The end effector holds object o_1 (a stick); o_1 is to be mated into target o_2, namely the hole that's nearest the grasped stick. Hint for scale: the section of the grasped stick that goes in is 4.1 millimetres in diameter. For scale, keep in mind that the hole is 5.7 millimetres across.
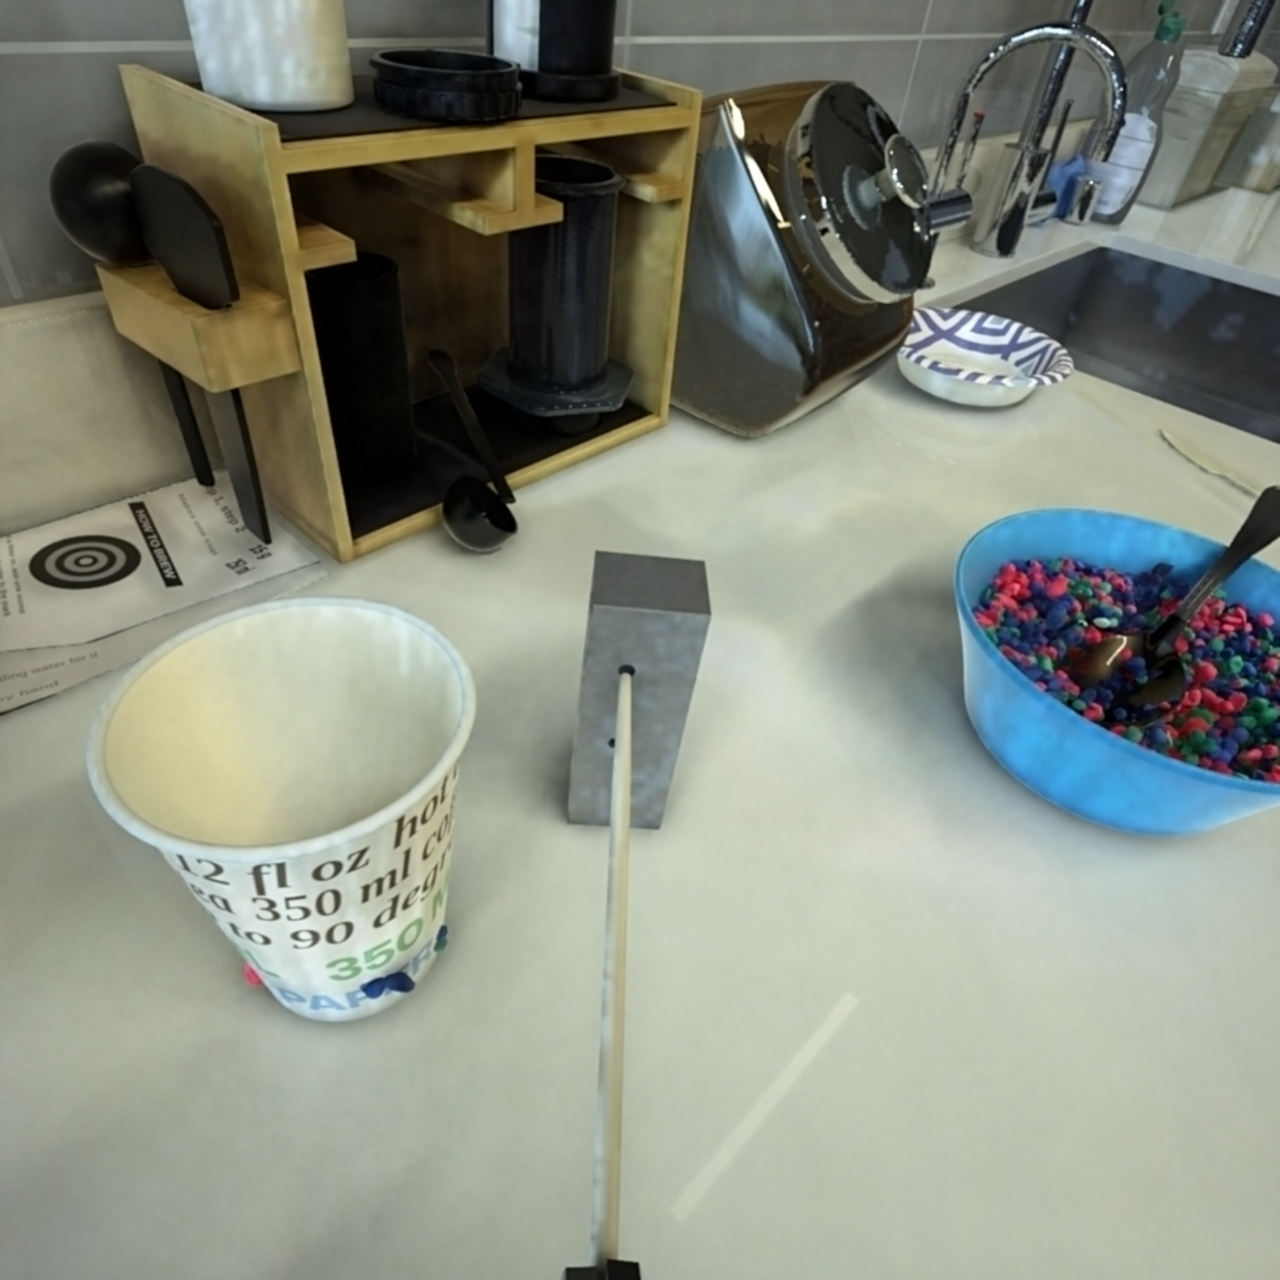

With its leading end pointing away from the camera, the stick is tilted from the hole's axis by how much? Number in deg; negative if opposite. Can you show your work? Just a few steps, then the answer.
If it were straight, the stick would be seen about 44° from end-on
It's seen about 43° from end-on
Its back end leans 44 - 43 = 1° nearer to the camera, so its leading end points further from the camera
=> +1

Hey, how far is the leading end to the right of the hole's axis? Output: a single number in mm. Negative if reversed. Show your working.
Leading end at [625, 676], hole at [626, 671]
Gap along the axis ≈ 0.2 mm
Pushed straight in, it lands at [625, 675]
Its miss has a component of 1.2 px to the left
Scale that way ≈ 3.09 px/mm
Offset = 1.2 / 3.09 = 0.4 mm
=> -0.4

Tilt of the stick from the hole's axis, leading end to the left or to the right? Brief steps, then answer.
Leading end at [625, 676]
50 mm back along its center line: [620, 798]
If it were straight, that would be at [625, 800]
The difference has a component of 4.9 px to the left
At about 3.58 px/mm, that's 4.9 / 3.58 = 1.4 mm
Its back end leans asin(1.4 / 50) = 2° that way, so its leading end points to the right
=> Right

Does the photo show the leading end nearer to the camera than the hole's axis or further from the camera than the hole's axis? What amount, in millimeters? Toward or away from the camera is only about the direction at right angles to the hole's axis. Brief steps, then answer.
Leading end at [625, 676], hole at [626, 671]
Gap along the axis ≈ 0.2 mm
Pushed straight in, it lands at [625, 675]
Its miss has a component of 4.5 px further from the camera
Scale that way ≈ 2.23 px/mm
Offset = 4.5 / 2.23 = 2.0 mm
=> 2.0 mm further

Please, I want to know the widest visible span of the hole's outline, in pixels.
18

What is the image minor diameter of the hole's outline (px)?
13

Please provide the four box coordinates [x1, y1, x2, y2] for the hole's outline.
[617, 664, 635, 677]

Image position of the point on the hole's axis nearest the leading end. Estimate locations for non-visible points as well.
[626, 671]

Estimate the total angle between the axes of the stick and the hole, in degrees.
2

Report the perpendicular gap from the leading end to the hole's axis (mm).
2.1
